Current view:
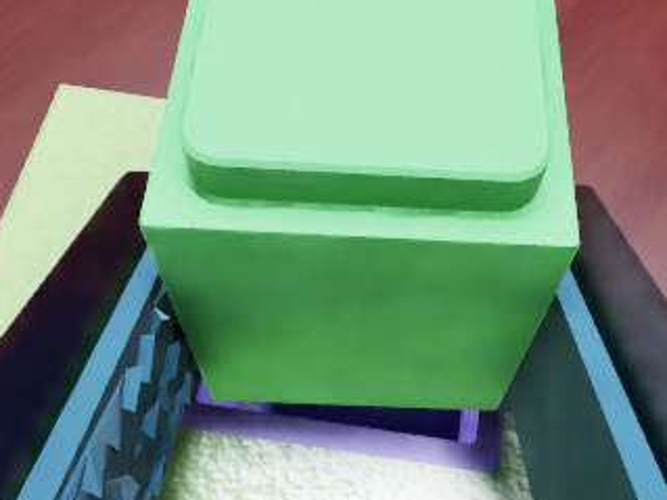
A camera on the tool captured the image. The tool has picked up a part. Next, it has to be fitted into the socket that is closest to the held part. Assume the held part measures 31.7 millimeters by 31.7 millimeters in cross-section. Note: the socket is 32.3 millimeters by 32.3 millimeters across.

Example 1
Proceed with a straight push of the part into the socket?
Not yet. Tilt the part's tail end 3° towards the camera, pivoting on its lower end. Turn it 6° clockwise, as seen from its tail end. Move the part 1 mm towards the camera. Then push it straight in.
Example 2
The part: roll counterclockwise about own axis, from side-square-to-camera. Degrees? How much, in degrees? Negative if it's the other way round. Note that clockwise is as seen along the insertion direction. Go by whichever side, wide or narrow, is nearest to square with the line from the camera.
-1
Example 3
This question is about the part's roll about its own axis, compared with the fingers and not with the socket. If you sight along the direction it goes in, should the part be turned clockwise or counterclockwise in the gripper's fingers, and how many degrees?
Counterclockwise, 2 degrees
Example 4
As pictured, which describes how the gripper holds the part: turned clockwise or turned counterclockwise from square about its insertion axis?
It's held turned clockwise from square.
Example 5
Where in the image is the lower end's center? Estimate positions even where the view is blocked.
(362, 276)
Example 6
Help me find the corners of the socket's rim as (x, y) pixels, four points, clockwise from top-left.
(259, 163), (498, 198), (475, 444), (195, 402)
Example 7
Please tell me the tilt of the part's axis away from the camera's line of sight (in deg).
26
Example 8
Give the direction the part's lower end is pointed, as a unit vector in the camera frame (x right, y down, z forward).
[-0.07, 0.54, 0.84]
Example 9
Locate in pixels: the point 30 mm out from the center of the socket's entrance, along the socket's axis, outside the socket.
(359, 168)
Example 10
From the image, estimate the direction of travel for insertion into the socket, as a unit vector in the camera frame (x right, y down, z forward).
[-0.06, 0.50, 0.86]
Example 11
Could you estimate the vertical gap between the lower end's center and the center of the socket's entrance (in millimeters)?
4
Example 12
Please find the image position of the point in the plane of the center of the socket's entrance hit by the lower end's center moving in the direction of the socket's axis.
(362, 287)
